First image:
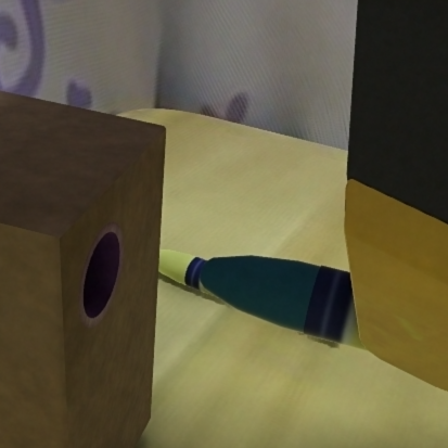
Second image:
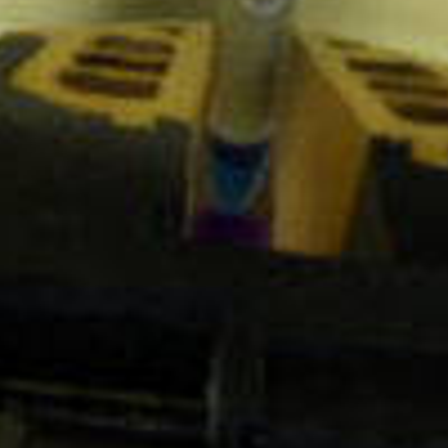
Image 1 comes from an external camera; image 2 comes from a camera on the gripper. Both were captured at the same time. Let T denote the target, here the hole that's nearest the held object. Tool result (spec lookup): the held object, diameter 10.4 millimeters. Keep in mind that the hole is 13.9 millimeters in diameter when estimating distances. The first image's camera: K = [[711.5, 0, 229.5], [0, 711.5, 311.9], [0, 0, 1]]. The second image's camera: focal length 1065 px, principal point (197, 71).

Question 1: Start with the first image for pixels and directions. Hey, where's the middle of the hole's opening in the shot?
(102, 275)

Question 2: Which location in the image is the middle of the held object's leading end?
(203, 272)

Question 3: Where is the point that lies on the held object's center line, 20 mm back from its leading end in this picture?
(333, 305)

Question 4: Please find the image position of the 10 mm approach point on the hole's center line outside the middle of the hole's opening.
(162, 290)

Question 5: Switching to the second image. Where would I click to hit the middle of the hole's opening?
(224, 239)

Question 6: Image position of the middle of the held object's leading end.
(229, 206)

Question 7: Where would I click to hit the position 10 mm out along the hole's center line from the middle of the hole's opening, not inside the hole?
(228, 205)

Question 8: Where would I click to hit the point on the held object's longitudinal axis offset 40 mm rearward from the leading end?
(253, 38)

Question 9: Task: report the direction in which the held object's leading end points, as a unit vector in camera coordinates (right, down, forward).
[-0.07, 0.69, 0.72]

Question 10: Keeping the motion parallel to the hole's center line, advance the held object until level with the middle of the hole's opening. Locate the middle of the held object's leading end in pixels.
(223, 260)

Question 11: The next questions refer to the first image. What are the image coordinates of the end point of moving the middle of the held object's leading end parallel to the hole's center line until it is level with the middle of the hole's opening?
(104, 247)

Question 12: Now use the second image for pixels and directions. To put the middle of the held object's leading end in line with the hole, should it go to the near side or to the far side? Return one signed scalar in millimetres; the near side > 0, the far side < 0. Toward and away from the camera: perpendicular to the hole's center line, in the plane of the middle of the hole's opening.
-4.8

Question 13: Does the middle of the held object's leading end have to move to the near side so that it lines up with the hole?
no

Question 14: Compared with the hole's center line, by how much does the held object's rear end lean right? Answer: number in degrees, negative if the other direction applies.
1

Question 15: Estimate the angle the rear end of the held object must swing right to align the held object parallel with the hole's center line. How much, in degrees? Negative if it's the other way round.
-1

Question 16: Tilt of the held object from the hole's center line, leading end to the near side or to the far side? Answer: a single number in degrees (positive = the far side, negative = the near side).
0
